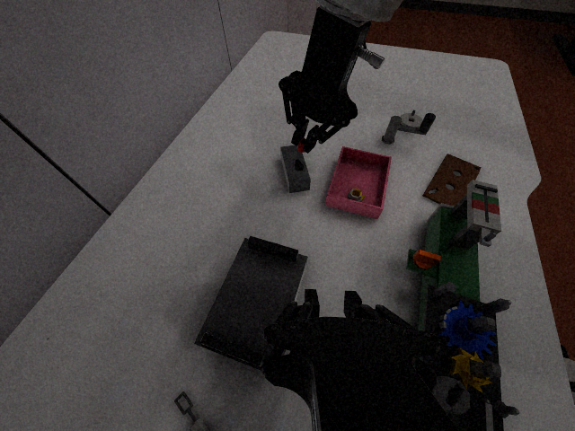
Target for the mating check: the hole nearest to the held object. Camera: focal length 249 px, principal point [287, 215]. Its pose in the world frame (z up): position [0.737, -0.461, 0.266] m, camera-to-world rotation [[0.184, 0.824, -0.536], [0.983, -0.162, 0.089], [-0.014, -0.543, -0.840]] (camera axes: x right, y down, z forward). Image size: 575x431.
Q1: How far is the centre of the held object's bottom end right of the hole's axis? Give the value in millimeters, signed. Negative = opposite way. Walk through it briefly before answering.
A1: Bottom at [301, 146], hole at [298, 164]
Gap along the axis ≈ 33.2 mm
Pushed straight in, it lands at [300, 163]
Its miss has a component of 1.7 px right
Scale that way ≈ 0.68 px/mm
Offset = 1.7 / 0.68 = 2.5 mm
Final answer: 2.5

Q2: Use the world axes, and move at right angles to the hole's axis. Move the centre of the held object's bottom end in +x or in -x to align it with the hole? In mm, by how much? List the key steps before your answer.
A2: Move right ≈ -2.5 mm, along [0.24, 0.97, 0.00]
Move away from the camera ≈ -2.2 mm, along [-0.97, 0.24, 0.00]
x: -2.5 × 0.24 + -2.2 × -0.97 = 1.5 mm
Final answer: 1.5 mm +x

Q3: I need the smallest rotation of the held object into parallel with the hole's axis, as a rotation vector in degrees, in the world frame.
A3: [7, -8, 0]

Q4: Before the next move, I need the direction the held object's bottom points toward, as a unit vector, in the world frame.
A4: [-0.14, -0.12, -0.98]

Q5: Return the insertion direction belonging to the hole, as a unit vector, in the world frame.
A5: [0.00, 0.00, -1.00]

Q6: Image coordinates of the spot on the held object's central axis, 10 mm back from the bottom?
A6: [302, 141]

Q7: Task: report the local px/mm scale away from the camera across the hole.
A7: 0.5

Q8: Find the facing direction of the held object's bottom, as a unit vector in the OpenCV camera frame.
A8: [-0.13, 0.44, 0.89]
